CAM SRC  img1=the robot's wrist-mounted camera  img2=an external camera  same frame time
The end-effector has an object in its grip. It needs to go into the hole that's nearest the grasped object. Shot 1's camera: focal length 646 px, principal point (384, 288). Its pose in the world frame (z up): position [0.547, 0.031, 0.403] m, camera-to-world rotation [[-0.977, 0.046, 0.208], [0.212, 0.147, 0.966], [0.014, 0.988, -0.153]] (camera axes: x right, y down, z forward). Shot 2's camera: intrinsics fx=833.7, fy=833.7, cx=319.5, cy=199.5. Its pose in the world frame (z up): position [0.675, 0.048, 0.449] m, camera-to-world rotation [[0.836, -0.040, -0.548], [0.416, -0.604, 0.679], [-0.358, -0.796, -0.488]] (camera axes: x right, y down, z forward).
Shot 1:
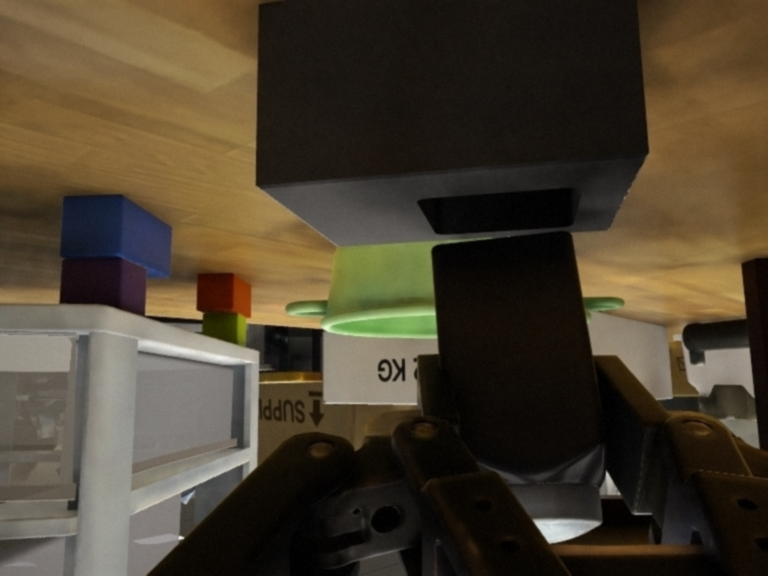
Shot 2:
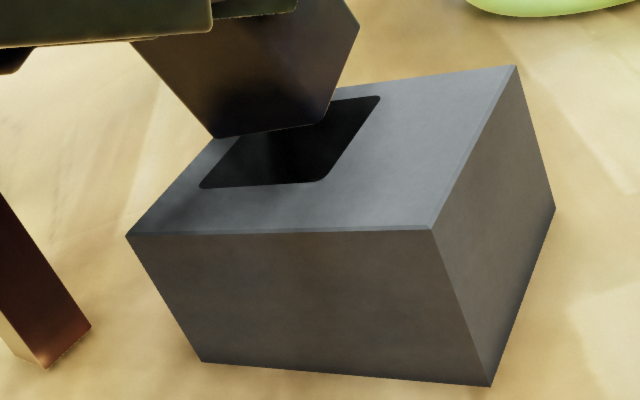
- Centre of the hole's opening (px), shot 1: (500, 214)
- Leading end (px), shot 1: (503, 266)
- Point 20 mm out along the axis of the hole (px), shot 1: (503, 288)
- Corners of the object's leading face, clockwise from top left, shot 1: (429, 244), (572, 228), (567, 285), (447, 296)
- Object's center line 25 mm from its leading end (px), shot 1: (511, 353)
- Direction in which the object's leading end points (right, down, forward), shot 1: [-0.01, -0.91, 0.40]
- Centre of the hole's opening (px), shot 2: (290, 141)
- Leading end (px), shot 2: (287, 82)
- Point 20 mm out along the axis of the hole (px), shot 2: (259, 74)
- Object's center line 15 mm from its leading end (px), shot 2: (256, 40)
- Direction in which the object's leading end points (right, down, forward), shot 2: [0.50, 0.61, 0.62]
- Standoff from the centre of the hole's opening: 12 mm
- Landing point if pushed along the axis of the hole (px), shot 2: (305, 123)
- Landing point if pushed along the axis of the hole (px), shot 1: (501, 222)
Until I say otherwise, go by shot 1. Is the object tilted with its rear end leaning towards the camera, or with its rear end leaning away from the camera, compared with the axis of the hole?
Towards
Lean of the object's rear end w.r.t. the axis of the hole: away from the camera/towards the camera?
Towards
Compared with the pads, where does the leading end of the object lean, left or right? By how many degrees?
0°
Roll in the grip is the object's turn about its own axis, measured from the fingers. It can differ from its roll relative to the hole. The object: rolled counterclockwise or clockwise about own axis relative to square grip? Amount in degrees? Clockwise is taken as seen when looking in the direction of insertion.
11° counterclockwise
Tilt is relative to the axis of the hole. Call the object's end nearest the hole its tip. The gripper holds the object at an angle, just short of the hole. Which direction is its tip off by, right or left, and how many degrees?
Left, 3 degrees
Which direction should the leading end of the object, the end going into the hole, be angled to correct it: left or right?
right
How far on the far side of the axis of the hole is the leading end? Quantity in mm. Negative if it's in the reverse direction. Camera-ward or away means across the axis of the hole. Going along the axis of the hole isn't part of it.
+9
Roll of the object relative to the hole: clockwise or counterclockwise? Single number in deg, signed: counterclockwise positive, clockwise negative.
0
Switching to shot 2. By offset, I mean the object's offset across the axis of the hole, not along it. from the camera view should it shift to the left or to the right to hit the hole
to the left
